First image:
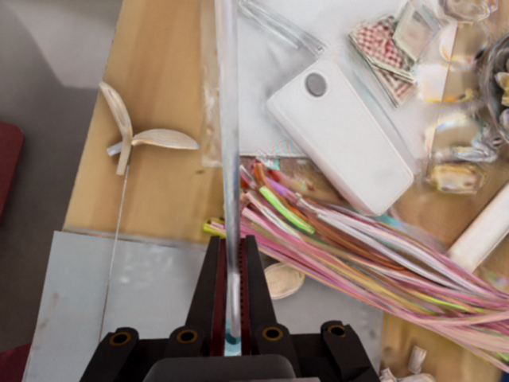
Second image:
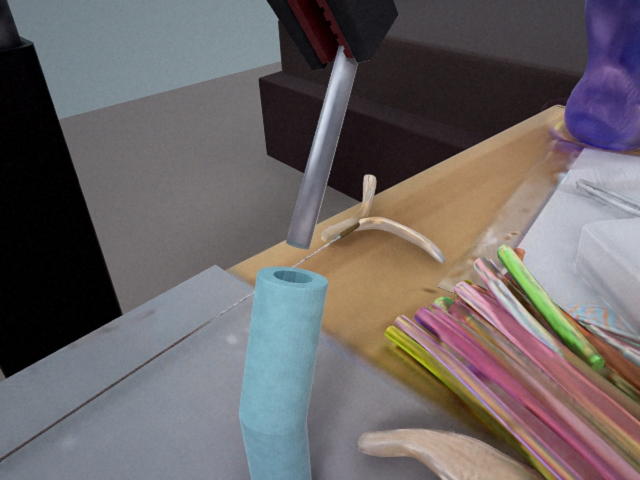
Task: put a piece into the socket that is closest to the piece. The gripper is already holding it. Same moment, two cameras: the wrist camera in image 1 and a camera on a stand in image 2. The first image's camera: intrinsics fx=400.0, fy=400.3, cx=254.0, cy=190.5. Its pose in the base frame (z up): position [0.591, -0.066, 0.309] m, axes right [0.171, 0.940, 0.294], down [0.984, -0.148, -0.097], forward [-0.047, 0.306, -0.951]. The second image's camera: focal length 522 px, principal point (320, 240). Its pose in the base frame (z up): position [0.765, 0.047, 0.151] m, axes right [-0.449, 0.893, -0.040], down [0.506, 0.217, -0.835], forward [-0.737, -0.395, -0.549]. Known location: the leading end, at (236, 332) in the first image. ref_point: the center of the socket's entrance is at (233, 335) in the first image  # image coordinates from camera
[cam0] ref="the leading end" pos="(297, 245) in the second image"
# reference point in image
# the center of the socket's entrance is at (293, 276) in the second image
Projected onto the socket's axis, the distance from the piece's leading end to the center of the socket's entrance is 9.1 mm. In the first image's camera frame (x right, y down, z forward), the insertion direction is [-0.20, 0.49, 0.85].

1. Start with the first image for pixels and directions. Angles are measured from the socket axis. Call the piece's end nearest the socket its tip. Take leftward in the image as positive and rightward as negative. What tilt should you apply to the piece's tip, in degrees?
10°

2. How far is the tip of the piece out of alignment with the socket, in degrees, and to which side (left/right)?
10 degrees, right

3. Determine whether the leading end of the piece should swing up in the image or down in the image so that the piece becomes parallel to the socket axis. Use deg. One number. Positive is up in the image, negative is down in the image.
+21

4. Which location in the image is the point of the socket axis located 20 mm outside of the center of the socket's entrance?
(238, 328)

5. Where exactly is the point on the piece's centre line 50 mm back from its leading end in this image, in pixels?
(234, 278)

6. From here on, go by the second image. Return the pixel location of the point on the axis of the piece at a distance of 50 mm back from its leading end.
(340, 86)

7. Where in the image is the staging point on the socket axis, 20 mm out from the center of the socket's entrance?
(303, 207)

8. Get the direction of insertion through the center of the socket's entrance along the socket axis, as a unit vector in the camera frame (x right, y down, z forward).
[-0.15, 0.97, 0.20]

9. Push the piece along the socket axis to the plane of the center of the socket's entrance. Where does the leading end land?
(293, 276)

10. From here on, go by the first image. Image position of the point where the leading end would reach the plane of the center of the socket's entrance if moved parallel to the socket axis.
(233, 335)

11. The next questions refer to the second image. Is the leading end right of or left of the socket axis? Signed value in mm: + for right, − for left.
0
